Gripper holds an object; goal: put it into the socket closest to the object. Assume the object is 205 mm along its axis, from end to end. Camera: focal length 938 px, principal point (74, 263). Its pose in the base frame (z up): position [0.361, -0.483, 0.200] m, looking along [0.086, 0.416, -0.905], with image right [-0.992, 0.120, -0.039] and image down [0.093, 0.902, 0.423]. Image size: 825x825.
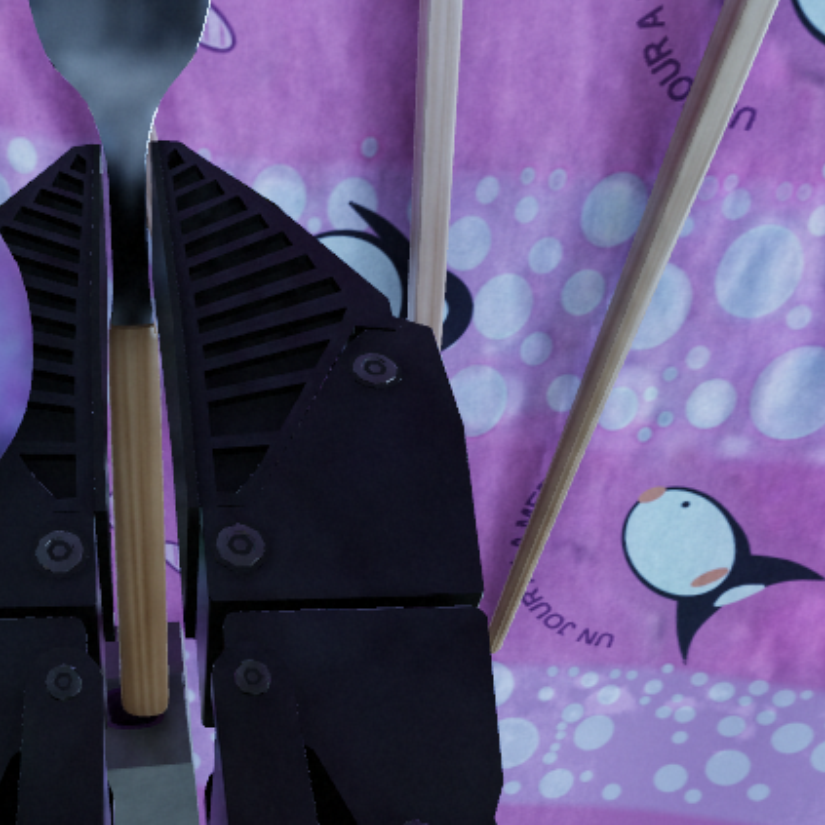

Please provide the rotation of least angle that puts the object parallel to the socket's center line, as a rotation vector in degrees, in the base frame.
[-5, 1, 4]

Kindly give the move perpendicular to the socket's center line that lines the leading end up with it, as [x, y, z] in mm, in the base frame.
[2.9, -0.1, -0.2]

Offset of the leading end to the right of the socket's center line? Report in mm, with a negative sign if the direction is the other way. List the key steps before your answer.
Leading end at (145, 706), socket at (132, 707)
Gap along the axis ≈ 0.5 mm
Pushed straight in, it lands at (145, 707)
Its miss has a component of 12.8 px to the right
Scale that way ≈ 4.49 px/mm
Offset = 12.8 / 4.49 = 2.9 mm
=> 2.9

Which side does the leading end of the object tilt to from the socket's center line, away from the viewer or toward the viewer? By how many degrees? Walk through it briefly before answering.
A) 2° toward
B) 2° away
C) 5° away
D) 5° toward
If it were straight, the object would be seen about 27° from end-on
It's seen about 32° from end-on
Its tail end leans 32 - 27 = 5° away from the viewer, so its leading end points toward the viewer
=> D

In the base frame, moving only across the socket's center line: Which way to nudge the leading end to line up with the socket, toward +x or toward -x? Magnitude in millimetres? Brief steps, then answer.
Move to the right ≈ -2.8 mm, along [-0.99, -0.03, -0.12]
Move away from the viewer ≈ 0.6 mm, along [0.12, -0.22, -0.97]
x: -2.8 × -0.99 + 0.6 × 0.12 = 2.8 mm
=> 2.8 mm +x

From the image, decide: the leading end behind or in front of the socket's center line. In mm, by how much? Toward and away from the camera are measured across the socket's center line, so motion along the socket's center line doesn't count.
0.6 mm in front

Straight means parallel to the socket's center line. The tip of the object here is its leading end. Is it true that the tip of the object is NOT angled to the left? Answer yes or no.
no

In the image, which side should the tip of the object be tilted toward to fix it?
Right

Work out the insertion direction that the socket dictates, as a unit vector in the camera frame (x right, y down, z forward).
[0.13, 0.79, 0.61]
